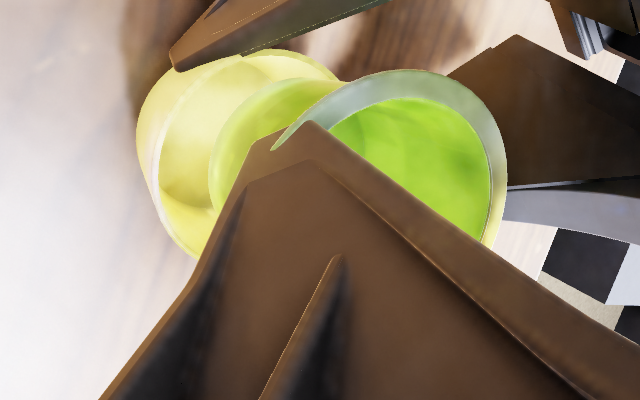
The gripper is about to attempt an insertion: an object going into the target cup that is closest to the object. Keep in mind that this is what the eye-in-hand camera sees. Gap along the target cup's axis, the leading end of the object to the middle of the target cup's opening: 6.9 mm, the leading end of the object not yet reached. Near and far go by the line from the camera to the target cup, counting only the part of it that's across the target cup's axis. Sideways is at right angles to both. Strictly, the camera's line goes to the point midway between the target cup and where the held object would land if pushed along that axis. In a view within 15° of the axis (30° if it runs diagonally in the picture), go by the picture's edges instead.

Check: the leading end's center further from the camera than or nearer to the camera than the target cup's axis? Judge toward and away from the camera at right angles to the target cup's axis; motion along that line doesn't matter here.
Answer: Further
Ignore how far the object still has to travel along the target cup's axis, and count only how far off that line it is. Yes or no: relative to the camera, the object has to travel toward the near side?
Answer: Yes
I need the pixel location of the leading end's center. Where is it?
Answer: [292, 165]
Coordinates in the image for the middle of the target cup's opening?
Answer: [265, 166]
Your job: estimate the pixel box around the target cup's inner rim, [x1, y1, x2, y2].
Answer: [159, 56, 356, 266]
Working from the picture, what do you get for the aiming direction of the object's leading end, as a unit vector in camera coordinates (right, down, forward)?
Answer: [-0.50, -0.37, 0.78]
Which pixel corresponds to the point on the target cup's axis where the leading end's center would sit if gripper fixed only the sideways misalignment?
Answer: [280, 176]
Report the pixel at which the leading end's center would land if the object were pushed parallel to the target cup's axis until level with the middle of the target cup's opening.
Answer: [277, 156]
